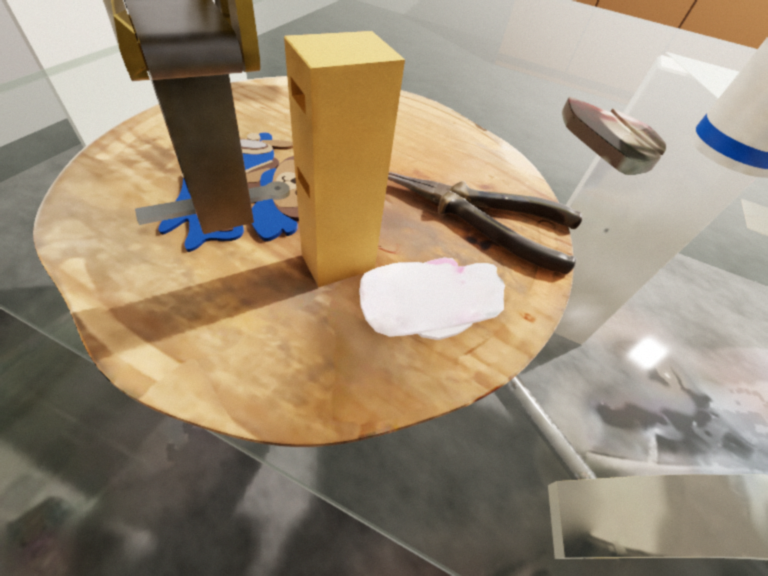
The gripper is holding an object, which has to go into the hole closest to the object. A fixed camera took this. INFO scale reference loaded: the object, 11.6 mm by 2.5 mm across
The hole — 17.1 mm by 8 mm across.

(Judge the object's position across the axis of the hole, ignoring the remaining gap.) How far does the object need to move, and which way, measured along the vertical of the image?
1.4 mm toward the top
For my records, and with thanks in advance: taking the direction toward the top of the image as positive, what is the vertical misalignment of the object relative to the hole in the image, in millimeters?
-1.4 mm
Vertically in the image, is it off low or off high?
Low
